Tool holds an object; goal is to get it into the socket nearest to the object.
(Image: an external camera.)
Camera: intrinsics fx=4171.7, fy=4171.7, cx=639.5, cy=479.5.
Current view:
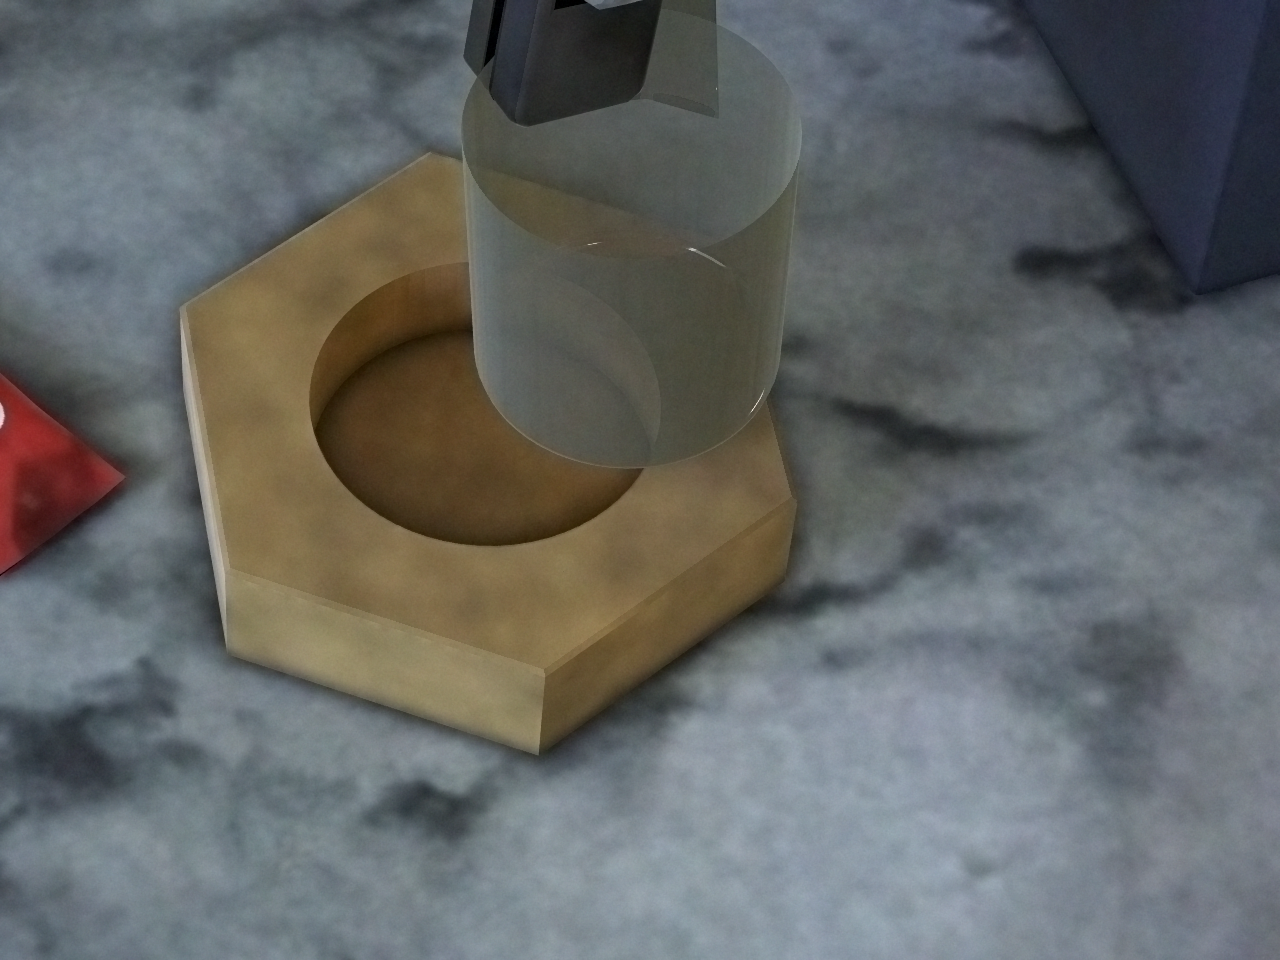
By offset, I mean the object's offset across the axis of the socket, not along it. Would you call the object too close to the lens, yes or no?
No

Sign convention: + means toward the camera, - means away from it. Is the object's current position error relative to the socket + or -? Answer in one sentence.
The error is -.

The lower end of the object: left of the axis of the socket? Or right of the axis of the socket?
Right

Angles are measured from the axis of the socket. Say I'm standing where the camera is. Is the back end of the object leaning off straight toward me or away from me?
Away

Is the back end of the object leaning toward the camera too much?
No

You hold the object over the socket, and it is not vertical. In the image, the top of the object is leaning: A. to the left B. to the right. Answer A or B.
A

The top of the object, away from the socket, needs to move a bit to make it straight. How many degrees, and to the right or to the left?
3° to the right

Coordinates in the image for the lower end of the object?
(627, 354)

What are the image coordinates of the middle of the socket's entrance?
(485, 400)

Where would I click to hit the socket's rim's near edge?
(472, 545)

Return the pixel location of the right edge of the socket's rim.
(661, 414)

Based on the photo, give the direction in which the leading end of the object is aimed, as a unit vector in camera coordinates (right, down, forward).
[-0.01, 0.61, 0.79]

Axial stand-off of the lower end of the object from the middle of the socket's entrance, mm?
2.8 mm

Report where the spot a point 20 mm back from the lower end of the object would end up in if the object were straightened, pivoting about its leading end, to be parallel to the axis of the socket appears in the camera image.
(635, 268)

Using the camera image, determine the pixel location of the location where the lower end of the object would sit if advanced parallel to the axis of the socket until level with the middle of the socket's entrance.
(625, 366)
